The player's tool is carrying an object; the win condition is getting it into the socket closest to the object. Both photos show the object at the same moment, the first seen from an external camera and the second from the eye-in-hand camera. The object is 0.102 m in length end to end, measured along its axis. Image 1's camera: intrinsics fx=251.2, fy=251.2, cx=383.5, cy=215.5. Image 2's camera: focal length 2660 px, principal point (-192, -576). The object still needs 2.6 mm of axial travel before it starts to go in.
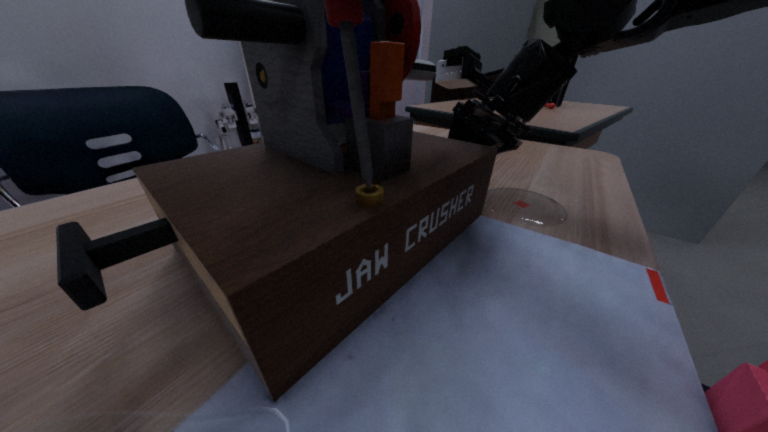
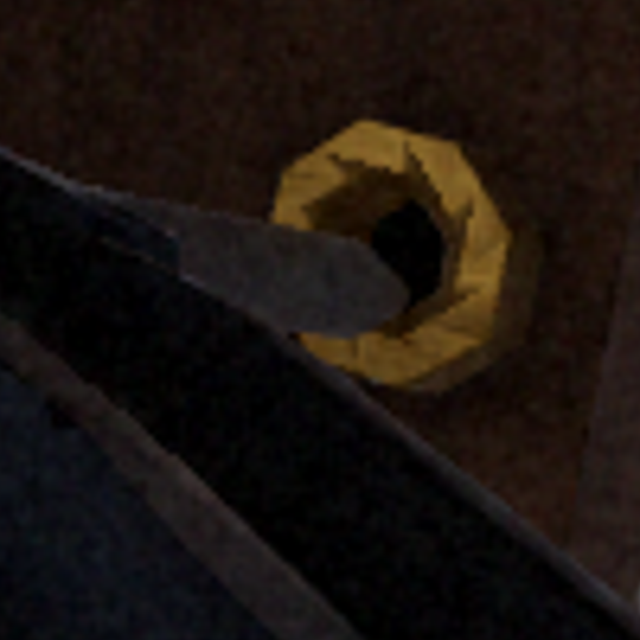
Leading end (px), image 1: (369, 187)
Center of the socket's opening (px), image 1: (369, 189)
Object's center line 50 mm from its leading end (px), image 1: (354, 86)
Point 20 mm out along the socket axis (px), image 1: (368, 154)
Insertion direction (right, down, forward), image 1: [-0.01, 0.86, 0.52]
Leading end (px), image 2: (394, 296)
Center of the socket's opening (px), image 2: (382, 251)
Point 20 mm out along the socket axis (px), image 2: (278, 233)
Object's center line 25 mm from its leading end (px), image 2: (197, 263)
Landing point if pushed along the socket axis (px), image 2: (406, 297)
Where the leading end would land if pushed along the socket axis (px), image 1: (369, 191)

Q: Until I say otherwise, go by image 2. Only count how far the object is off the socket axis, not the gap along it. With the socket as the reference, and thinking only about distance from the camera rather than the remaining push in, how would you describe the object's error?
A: Closer to the camera than the target

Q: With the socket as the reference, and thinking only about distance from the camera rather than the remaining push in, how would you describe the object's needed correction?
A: Further from the camera

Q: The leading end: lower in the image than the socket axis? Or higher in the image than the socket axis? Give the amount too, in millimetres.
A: Lower, 2.6 mm

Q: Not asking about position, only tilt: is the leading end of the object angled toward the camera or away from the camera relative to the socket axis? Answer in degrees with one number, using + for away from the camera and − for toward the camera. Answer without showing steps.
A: -8.8

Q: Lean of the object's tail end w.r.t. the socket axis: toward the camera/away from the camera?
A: Away
